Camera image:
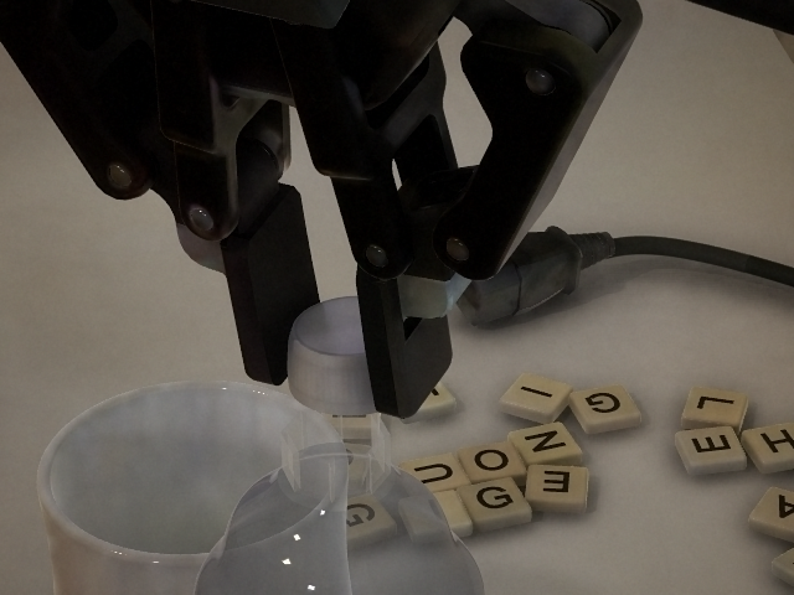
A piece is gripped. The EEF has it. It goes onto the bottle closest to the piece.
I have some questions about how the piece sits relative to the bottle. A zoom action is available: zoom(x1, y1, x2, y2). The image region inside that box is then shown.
zoom(210, 250, 490, 530)
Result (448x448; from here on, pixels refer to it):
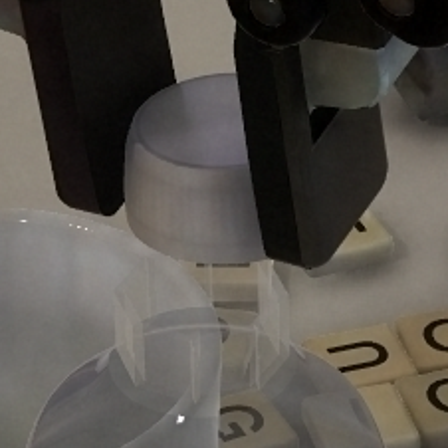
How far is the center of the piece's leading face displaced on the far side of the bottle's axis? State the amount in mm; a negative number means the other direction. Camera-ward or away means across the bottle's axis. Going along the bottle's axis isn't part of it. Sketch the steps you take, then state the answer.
Lower end at (233, 206), bottle at (200, 292)
Gap along the axis ≈ 9.3 mm
Pushed straight on, it lands at (235, 265)
Its miss has a component of 25.9 px away from the camera
Scale that way ≈ 4.36 px/mm
Offset = 25.9 / 4.36 = 5.9 mm
=> +5.9
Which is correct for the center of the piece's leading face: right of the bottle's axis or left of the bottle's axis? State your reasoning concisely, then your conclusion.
Lower end at (233, 206), bottle at (200, 292)
Gap along the axis ≈ 9.3 mm
Pushed straight on, it lands at (235, 265)
Its miss has a component of 35.5 px right
Scale that way ≈ 7.66 px/mm
Offset = 35.5 / 7.66 = 4.6 mm
=> Right
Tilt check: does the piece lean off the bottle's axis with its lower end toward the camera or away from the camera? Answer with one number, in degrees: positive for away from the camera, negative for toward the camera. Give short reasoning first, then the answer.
If it were straight, the piece would be seen about 56° from end-on
It's seen about 58° from end-on
Its upper end leans 58 - 56 = 2° away from the camera, so its lower end points toward the camera
=> -2
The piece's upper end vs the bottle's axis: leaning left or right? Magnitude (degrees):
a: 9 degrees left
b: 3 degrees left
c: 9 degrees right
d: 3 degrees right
b
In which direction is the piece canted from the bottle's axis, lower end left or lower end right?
Right
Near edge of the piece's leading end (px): (235, 264)
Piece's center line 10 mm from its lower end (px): (228, 140)
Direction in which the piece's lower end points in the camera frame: [0.06, 0.86, 0.50]
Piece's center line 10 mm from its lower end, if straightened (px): (232, 141)
